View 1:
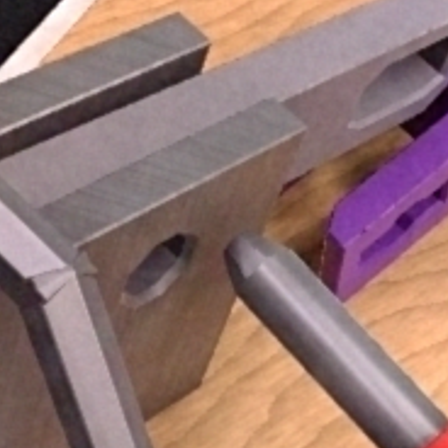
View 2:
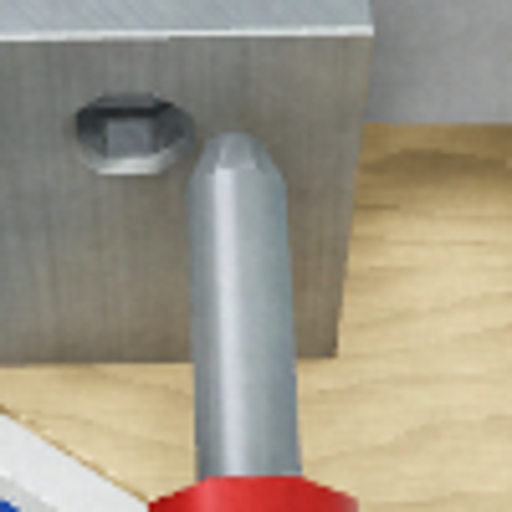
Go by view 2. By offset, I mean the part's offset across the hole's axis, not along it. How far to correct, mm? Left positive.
9 mm
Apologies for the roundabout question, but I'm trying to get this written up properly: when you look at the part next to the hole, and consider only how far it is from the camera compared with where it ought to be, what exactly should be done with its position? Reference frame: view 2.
Move it farther from the camera
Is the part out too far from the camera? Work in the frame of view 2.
No
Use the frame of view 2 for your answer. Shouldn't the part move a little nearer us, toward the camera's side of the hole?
No
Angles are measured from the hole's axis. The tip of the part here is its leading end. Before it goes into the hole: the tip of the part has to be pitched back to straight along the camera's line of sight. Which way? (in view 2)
Away from the lens
